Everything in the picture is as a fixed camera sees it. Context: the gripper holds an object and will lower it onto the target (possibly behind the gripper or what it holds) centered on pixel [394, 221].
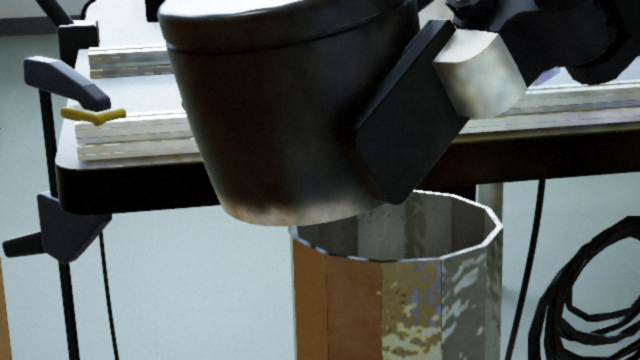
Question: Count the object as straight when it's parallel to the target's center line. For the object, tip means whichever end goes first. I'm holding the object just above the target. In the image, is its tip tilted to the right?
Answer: Yes
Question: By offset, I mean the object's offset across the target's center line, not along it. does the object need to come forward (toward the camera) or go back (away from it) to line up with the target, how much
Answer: forward, 9.6 mm
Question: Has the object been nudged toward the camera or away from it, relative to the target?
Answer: Away from it
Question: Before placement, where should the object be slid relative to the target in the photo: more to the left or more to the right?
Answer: It should be slid more to the right.
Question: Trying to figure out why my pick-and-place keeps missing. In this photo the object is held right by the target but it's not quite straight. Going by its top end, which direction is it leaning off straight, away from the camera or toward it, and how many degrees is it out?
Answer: Toward the camera, 4°
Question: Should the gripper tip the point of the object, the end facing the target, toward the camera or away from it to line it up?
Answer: Toward the camera
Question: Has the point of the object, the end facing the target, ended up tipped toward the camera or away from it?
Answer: Away from it
